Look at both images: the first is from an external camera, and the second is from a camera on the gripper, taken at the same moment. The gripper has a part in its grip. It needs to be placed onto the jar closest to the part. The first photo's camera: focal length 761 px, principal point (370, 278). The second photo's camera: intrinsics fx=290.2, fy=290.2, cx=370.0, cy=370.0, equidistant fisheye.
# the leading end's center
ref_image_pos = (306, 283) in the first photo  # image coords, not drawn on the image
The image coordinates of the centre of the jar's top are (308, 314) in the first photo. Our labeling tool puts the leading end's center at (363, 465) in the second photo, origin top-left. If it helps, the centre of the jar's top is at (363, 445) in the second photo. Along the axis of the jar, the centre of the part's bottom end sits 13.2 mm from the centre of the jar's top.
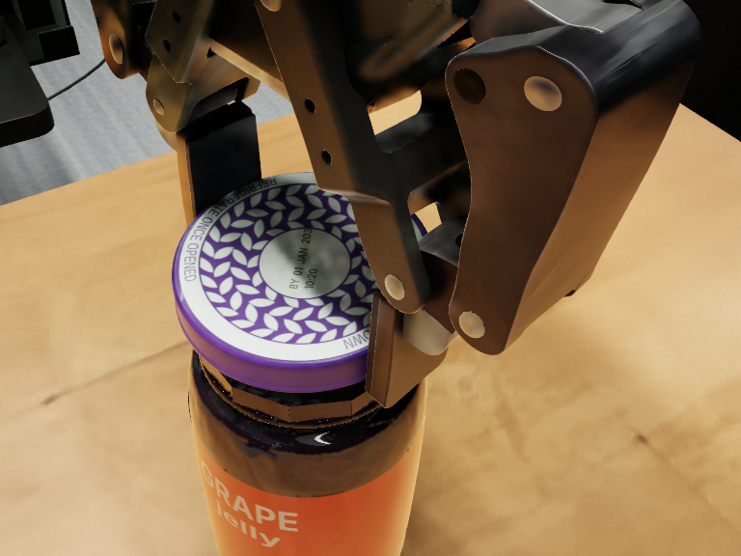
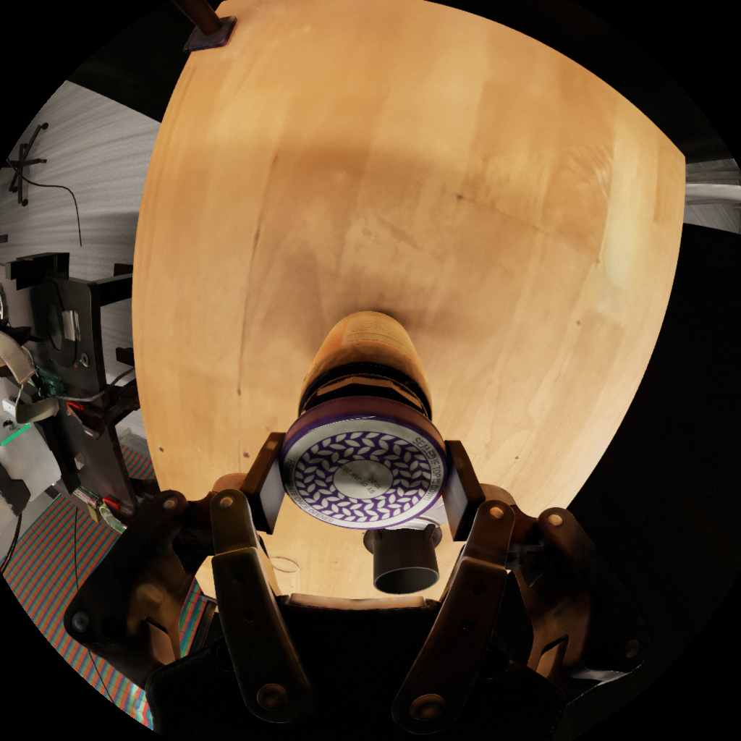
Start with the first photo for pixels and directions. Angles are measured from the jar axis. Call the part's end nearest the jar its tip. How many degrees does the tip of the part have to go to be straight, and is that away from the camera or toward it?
3°, toward the camera
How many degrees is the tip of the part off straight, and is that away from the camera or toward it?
3°, away from the camera
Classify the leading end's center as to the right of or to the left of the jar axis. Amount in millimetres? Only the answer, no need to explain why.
0.3 mm left
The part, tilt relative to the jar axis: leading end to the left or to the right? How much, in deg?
2° right
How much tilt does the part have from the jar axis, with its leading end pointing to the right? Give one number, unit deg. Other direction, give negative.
2
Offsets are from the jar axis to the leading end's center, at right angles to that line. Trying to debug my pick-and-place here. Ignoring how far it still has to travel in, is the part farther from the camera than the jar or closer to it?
Closer
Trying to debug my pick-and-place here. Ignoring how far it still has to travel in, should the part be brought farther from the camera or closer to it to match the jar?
Farther
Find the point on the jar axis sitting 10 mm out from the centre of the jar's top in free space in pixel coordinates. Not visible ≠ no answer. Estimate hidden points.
(307, 289)
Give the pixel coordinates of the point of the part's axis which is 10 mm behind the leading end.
(304, 257)
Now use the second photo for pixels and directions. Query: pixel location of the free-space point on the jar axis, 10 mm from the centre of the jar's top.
(362, 459)
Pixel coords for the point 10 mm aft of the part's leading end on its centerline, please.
(363, 483)
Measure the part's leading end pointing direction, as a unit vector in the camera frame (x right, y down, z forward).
[0.01, -0.43, 0.90]
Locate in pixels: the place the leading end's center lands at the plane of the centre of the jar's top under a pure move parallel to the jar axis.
(364, 446)
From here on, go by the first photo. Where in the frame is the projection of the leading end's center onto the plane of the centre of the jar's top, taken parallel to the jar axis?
(307, 317)
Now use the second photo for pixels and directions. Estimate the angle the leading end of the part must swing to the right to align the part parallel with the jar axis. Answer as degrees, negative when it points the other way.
1
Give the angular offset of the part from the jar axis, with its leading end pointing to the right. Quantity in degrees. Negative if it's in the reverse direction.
-1
